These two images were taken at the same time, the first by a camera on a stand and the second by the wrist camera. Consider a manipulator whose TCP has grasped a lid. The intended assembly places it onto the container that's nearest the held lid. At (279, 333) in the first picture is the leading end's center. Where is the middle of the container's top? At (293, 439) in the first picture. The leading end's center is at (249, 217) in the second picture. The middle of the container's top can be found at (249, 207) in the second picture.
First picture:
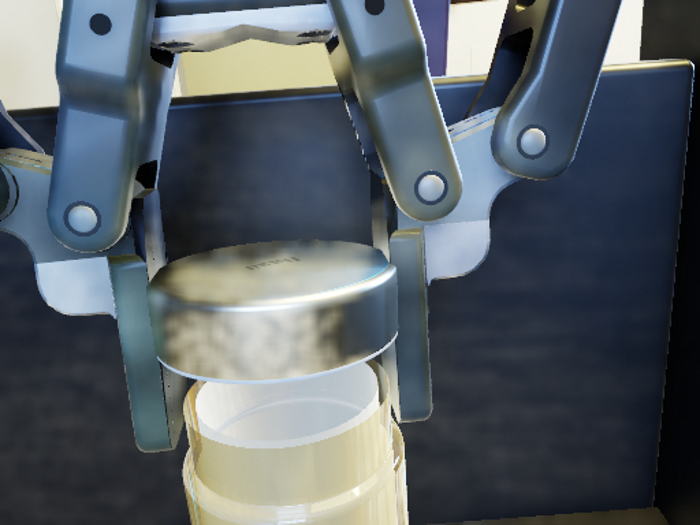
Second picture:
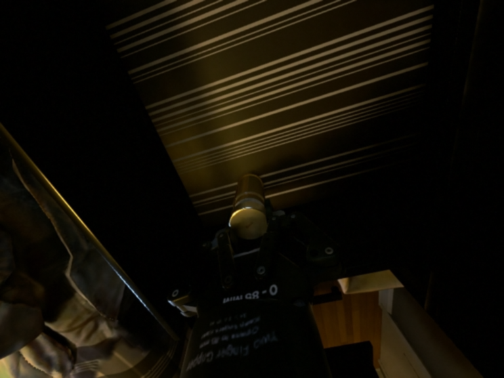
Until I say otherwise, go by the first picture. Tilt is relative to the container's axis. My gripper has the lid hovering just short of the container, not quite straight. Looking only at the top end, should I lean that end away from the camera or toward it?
Toward the camera.
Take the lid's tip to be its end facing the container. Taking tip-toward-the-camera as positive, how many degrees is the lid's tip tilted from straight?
3 degrees
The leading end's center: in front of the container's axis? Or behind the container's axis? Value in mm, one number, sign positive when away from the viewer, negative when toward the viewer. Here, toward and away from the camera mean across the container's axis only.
0
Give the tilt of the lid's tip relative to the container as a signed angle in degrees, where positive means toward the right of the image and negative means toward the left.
-2°
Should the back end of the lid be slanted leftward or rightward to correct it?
It should be slanted leftward.
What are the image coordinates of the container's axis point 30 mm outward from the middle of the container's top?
(276, 297)
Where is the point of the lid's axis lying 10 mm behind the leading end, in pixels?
(274, 281)
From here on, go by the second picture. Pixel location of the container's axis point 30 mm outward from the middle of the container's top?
(249, 221)
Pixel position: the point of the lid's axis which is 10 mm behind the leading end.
(249, 222)
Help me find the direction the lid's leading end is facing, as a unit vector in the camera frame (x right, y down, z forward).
[0.00, -0.47, 0.88]
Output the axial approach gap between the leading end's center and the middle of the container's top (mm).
23 mm
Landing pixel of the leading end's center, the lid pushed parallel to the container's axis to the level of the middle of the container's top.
(249, 207)
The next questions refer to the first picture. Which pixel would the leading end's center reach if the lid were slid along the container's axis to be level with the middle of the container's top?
(291, 441)
